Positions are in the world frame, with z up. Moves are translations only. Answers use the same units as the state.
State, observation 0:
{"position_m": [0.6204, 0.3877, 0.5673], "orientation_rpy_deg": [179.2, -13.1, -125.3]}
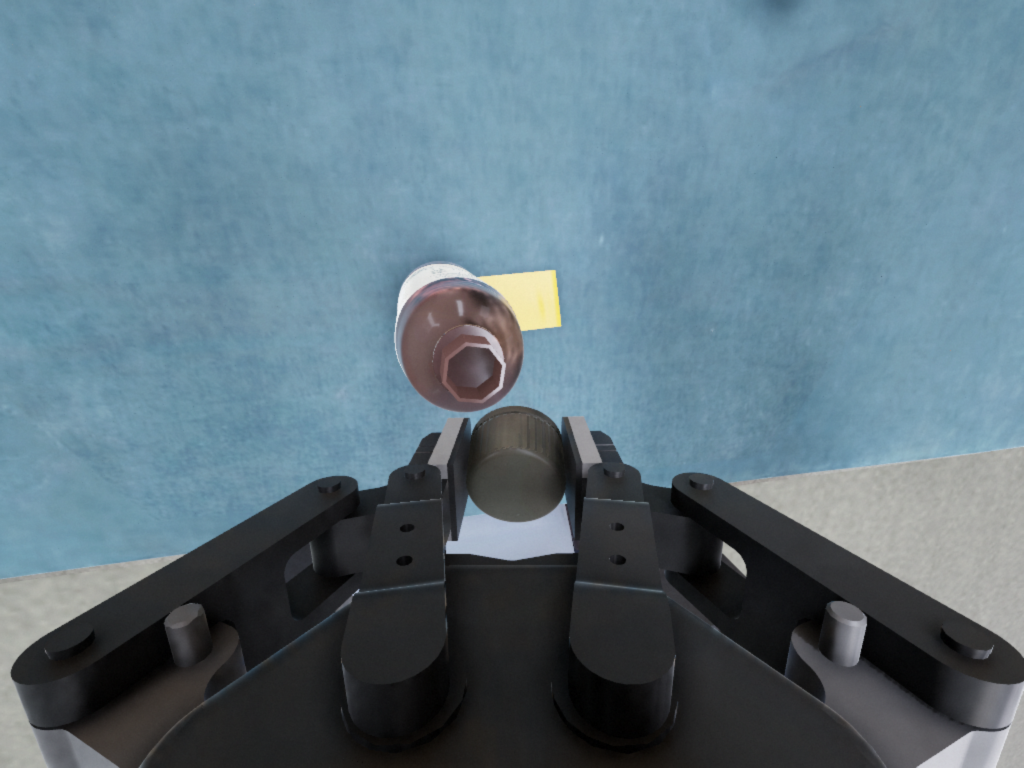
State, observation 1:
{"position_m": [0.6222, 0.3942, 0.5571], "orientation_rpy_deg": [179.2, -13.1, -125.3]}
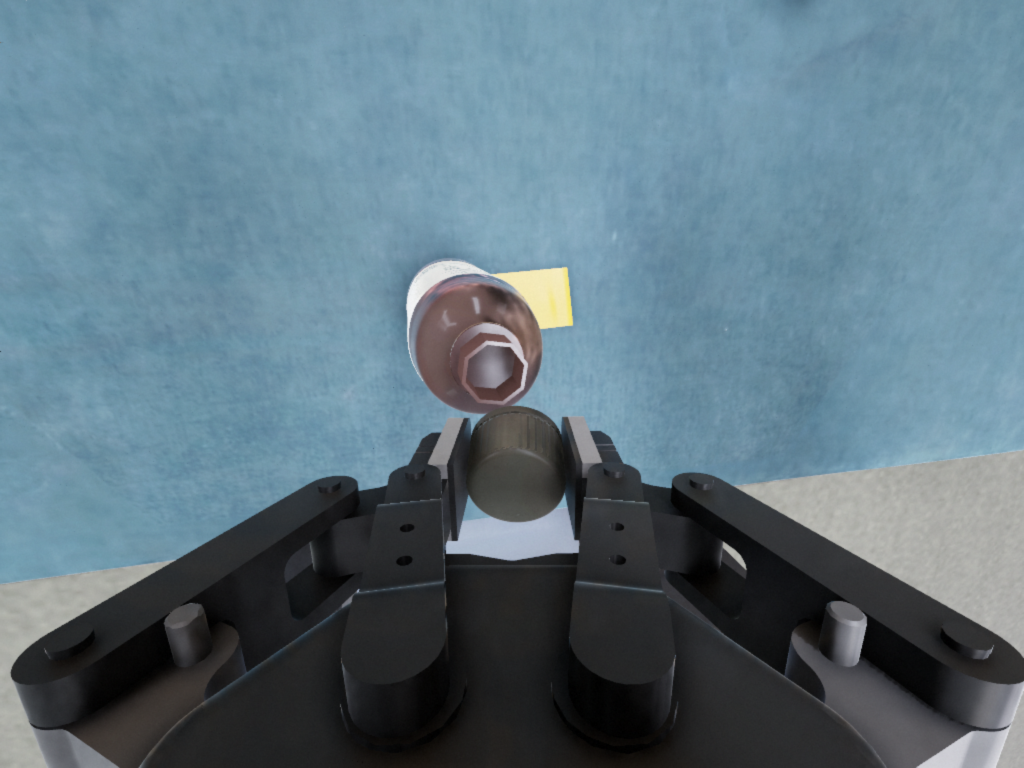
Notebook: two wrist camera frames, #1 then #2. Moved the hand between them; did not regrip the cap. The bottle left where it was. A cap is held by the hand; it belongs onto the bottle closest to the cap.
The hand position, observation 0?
[0.6204, 0.3877, 0.5673]
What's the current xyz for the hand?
[0.6222, 0.3942, 0.5571]
